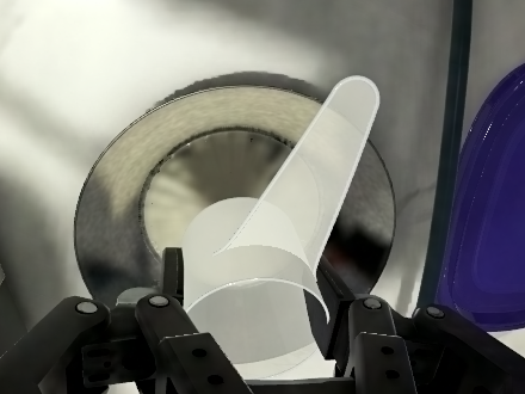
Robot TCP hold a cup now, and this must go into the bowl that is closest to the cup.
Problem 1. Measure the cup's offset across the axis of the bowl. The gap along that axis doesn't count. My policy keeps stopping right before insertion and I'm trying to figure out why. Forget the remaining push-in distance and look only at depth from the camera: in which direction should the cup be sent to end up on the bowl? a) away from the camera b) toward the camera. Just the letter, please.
a
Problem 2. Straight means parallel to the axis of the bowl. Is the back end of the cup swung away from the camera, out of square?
Yes
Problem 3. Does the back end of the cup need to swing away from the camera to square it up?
No
